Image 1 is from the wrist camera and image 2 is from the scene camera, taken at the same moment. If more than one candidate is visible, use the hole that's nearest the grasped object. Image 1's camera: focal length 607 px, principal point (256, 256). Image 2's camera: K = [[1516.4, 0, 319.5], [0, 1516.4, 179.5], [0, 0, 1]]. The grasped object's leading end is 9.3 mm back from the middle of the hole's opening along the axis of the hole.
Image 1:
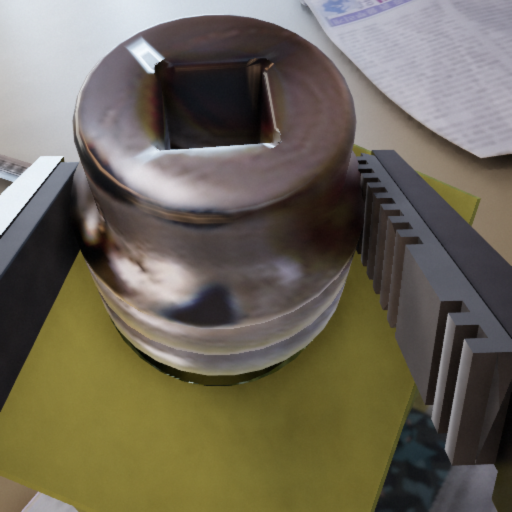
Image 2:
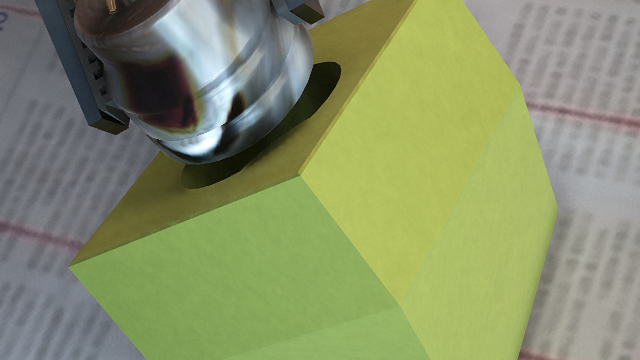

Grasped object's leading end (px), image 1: (222, 260)
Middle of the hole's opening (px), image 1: (220, 265)
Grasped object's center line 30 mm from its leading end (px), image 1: (217, 145)
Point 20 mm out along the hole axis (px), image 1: (224, 243)
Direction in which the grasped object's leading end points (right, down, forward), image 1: [-0.02, 0.52, 0.86]
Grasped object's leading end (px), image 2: (235, 91)
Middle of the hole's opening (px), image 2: (259, 123)
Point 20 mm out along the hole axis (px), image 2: (207, 55)
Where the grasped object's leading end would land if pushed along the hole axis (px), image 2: (259, 122)
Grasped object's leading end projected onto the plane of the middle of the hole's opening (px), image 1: (220, 269)

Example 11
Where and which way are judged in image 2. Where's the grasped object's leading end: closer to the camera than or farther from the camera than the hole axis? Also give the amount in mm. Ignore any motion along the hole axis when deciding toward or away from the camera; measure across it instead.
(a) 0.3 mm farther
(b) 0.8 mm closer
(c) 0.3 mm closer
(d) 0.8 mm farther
d

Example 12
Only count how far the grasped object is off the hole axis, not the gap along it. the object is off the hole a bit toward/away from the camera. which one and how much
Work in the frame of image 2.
away, 0.8 mm

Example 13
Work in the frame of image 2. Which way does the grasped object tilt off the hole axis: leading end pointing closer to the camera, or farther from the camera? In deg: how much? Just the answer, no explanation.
Farther, 20 degrees

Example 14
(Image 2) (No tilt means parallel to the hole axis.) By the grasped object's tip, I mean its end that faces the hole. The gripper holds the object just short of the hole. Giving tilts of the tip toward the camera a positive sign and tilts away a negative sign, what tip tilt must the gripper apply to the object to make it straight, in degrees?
+20°
